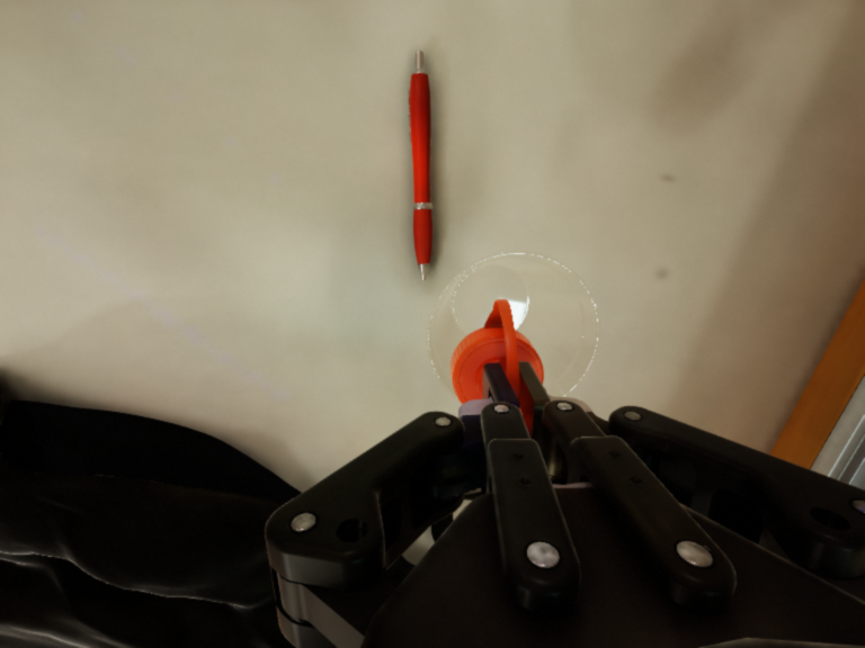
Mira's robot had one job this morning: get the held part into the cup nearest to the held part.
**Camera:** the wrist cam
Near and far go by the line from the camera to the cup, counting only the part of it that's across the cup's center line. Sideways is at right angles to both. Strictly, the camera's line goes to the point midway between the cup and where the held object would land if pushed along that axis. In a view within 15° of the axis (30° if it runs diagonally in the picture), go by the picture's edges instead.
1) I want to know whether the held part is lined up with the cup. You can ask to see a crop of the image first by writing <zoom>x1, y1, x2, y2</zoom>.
<zoom>310, 60, 710, 460</zoom>
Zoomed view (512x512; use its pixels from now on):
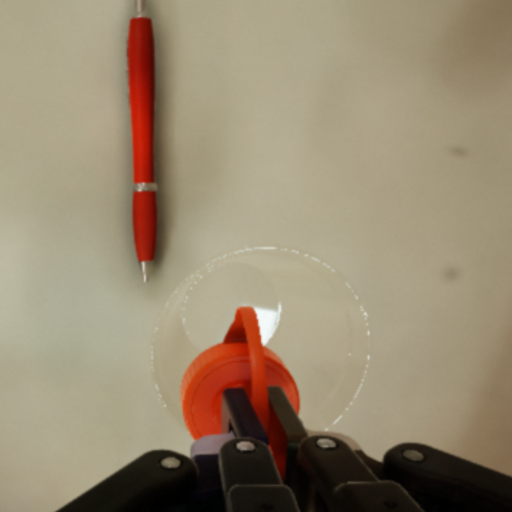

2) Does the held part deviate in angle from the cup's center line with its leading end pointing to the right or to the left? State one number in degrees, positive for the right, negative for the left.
0.6

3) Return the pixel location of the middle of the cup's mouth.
x=260, y=357

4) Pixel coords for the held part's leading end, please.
x=236, y=390

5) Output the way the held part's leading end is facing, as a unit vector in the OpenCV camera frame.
[-0.01, -0.29, 0.96]

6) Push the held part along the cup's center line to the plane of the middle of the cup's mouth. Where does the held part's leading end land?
x=226, y=368
